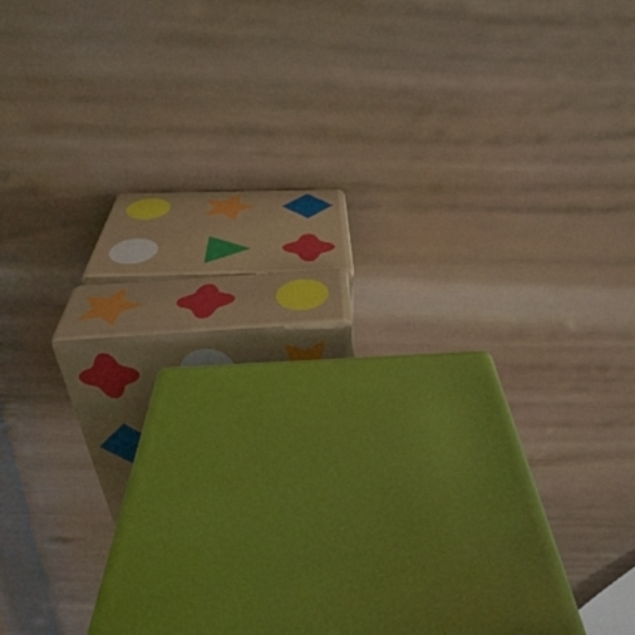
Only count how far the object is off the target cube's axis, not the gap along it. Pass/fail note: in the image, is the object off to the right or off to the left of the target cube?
Off to the right

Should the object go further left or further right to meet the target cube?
left

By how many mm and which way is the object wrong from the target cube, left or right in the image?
21.7 mm right

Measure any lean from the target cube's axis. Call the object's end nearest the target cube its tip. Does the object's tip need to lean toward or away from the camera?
It needs to lean toward the camera.

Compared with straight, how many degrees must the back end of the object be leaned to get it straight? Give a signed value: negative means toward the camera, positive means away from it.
+2°
